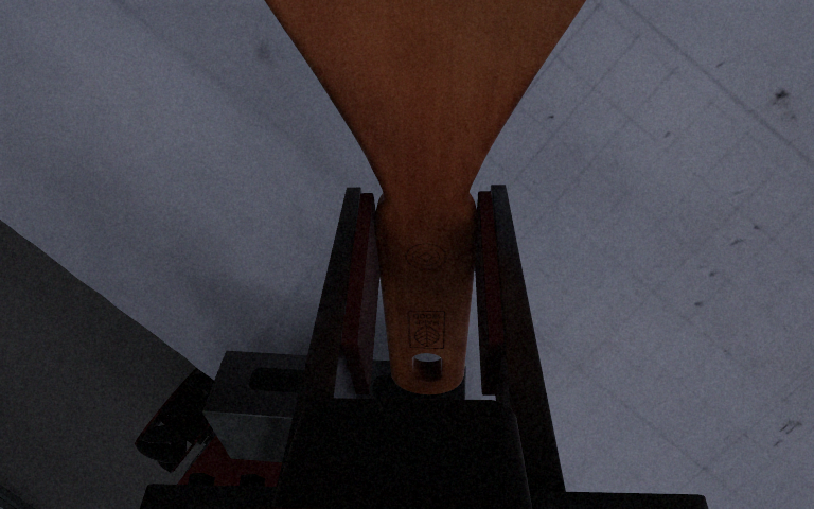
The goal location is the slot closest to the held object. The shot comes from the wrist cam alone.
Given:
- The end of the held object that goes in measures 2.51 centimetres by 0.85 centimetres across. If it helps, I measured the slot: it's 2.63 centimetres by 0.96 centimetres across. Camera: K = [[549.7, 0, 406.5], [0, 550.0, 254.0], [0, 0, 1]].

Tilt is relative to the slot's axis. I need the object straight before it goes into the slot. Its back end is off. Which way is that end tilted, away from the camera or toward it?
Toward the camera.
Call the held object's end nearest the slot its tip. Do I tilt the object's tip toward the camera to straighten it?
Yes.
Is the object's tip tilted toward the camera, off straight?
No.
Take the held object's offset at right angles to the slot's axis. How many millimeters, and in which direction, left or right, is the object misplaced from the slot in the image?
6.9 mm, right
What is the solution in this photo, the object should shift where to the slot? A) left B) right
A
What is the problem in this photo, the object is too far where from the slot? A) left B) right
B
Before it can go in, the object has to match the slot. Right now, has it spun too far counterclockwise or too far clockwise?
counterclockwise
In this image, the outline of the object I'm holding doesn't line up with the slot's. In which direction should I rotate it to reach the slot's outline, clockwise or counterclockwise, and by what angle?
Clockwise, 3°.
